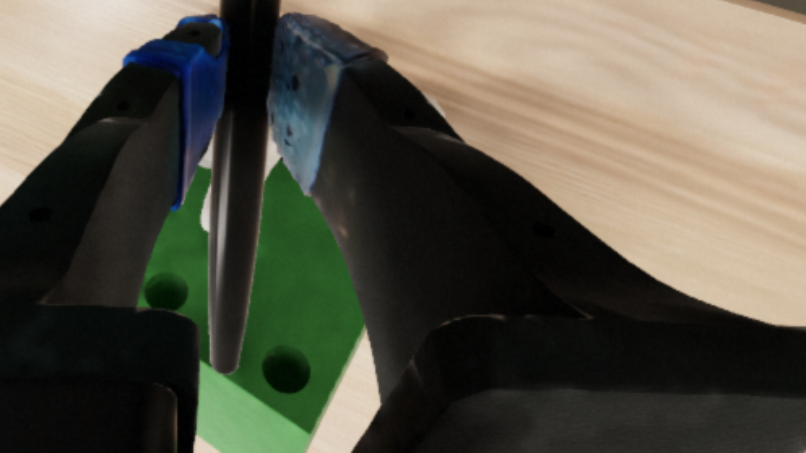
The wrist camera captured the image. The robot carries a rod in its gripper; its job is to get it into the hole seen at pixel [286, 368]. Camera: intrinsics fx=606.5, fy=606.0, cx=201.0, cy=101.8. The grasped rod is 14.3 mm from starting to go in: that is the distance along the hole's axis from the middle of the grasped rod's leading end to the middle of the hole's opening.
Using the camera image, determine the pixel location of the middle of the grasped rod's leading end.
[224, 367]
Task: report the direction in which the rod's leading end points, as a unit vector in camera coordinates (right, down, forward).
[-0.03, 0.90, 0.43]
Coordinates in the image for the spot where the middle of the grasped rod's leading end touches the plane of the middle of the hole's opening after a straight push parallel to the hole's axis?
[221, 389]
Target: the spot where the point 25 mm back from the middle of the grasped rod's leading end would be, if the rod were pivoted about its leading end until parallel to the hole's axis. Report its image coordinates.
[229, 321]
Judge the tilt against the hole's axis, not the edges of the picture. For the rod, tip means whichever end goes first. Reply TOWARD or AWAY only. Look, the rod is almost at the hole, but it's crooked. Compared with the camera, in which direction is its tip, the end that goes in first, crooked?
TOWARD
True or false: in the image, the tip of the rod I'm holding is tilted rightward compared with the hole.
True
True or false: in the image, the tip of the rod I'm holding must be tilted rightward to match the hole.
False
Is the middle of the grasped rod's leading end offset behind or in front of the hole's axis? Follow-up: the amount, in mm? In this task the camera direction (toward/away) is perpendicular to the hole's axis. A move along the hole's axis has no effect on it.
9.9 mm in front
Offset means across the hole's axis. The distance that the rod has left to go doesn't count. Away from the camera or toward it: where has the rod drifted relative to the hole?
Toward it
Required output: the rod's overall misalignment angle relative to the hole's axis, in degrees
19
